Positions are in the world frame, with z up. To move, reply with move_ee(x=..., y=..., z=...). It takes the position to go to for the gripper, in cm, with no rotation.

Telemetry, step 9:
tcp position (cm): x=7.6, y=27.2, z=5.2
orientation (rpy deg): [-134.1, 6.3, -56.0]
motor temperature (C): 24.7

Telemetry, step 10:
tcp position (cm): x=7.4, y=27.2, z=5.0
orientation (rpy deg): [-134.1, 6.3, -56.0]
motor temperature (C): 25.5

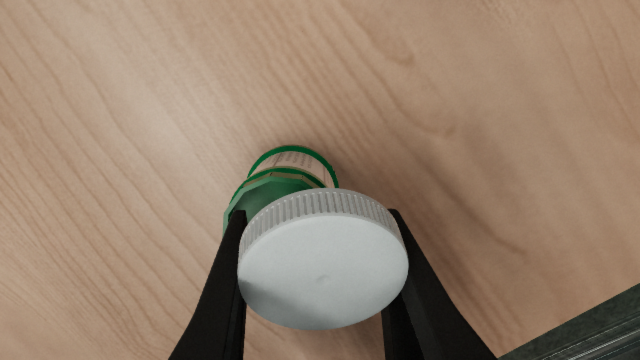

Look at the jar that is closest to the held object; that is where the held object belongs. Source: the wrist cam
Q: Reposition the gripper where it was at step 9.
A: move_ee(x=7.6, y=27.2, z=5.2)
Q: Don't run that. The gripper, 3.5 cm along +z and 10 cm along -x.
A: move_ee(x=-2.6, y=27.2, z=8.5)
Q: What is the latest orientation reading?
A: [-134.1, 6.3, -56.0]
